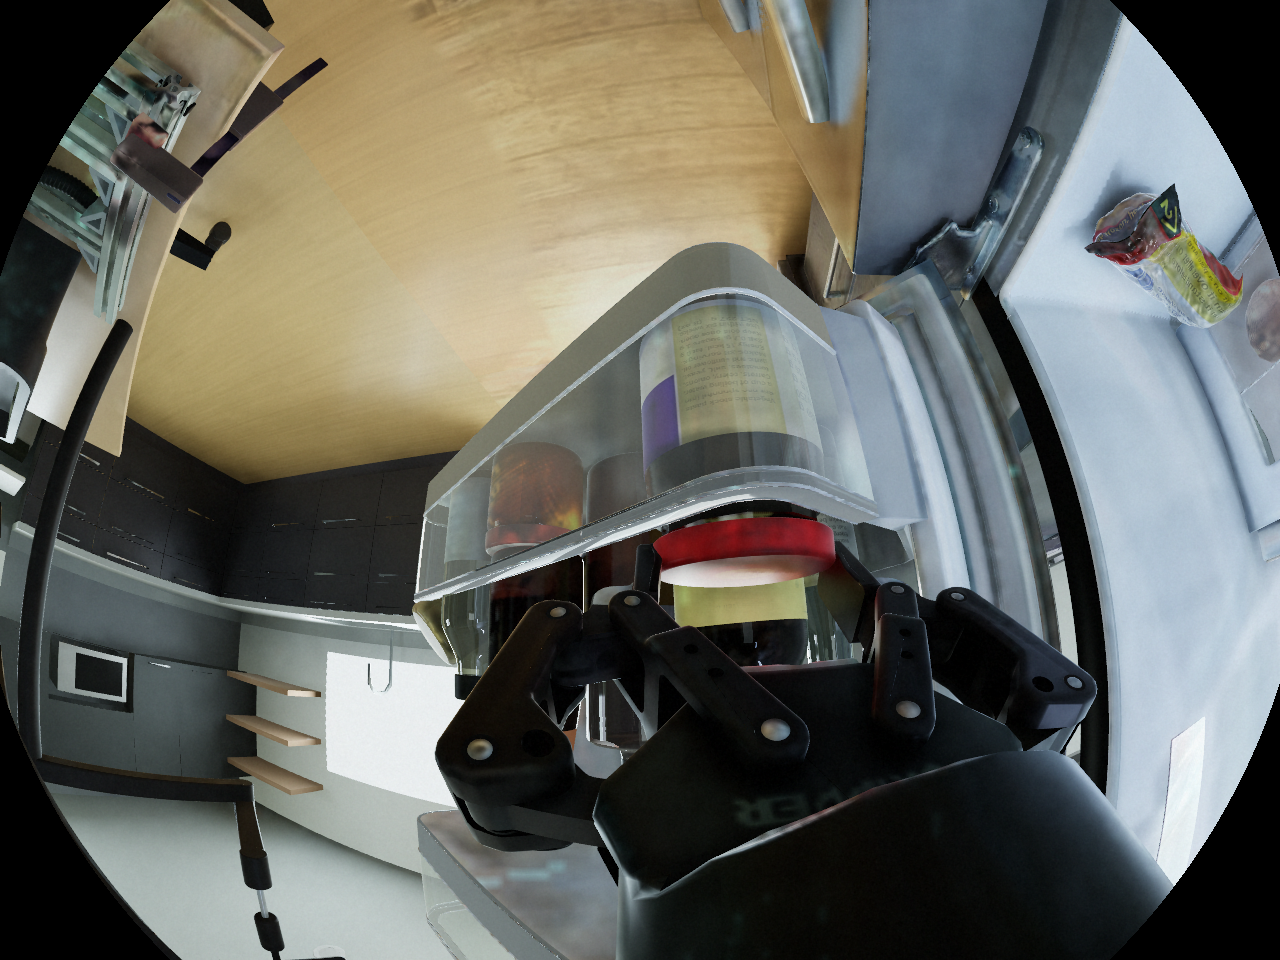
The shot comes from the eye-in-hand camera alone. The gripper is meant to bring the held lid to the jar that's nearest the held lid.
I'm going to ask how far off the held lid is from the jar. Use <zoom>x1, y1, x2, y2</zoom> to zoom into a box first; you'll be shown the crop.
<zoom>520, 340, 860, 680</zoom>
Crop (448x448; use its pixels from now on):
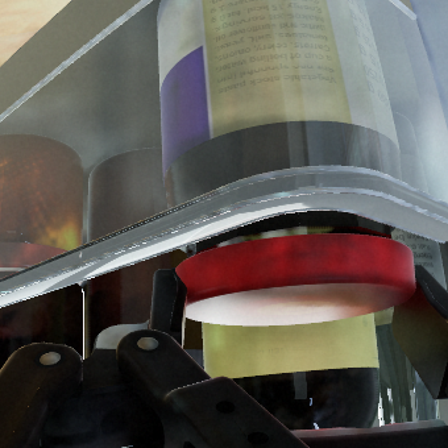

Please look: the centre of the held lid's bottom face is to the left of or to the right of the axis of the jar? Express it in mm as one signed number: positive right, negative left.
0.3

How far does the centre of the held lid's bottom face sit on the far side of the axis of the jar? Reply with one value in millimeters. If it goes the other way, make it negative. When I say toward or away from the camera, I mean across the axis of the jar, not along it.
-3.5

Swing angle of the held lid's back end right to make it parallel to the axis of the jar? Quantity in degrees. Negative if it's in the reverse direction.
1

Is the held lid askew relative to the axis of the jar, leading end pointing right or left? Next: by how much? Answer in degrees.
right, 1°
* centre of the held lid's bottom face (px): (293, 268)
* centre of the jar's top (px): (292, 260)
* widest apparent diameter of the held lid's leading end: 239 px
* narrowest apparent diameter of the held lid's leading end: 57 px
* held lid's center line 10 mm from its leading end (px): (296, 304)
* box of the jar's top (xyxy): [187, 228, 394, 283]
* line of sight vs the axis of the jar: 76°
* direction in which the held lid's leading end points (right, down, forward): [-0.01, -0.93, 0.37]
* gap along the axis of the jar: 3.1 mm
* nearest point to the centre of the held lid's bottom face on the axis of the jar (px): (293, 271)
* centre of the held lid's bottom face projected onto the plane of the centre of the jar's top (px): (292, 256)
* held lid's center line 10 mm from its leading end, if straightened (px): (296, 304)
